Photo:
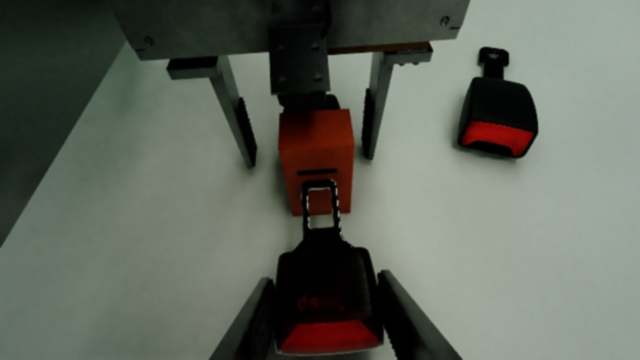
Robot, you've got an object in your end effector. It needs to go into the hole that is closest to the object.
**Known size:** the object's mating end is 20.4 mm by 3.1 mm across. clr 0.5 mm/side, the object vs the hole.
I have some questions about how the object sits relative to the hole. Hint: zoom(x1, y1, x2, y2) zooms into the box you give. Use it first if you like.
zoom(210, 110, 410, 310)
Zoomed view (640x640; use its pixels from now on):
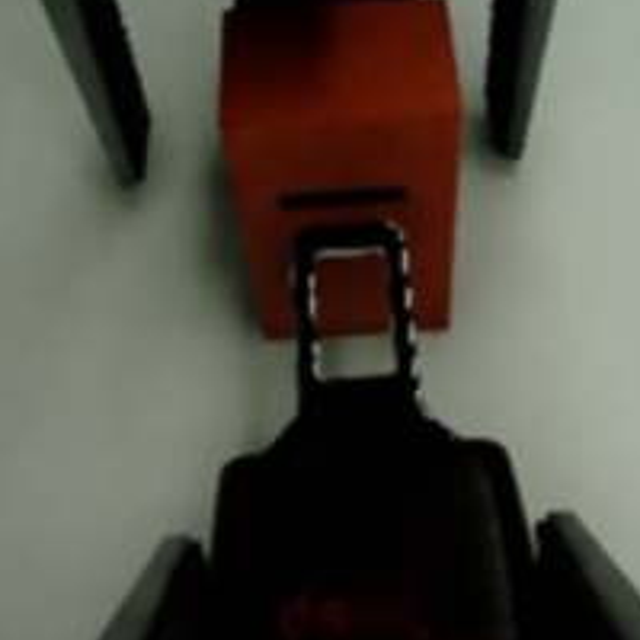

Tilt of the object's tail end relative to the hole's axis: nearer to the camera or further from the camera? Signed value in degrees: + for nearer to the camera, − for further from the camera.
-13

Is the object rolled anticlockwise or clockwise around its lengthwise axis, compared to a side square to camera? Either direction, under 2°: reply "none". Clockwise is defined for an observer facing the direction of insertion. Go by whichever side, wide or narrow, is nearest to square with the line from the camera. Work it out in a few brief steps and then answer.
Across its leading end, its midline runs from (296, 228) to (398, 222)
Square to the camera, that would run from (296, 229) to (398, 222)
So it's rolled about 0°
=> none
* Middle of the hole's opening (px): (342, 198)
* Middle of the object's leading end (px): (347, 225)
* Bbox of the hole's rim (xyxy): [283, 187, 400, 209]
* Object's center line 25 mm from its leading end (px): (356, 360)
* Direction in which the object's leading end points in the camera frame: [-0.06, -0.91, 0.41]
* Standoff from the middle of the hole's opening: 7.5 mm
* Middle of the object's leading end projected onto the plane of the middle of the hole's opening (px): (345, 193)
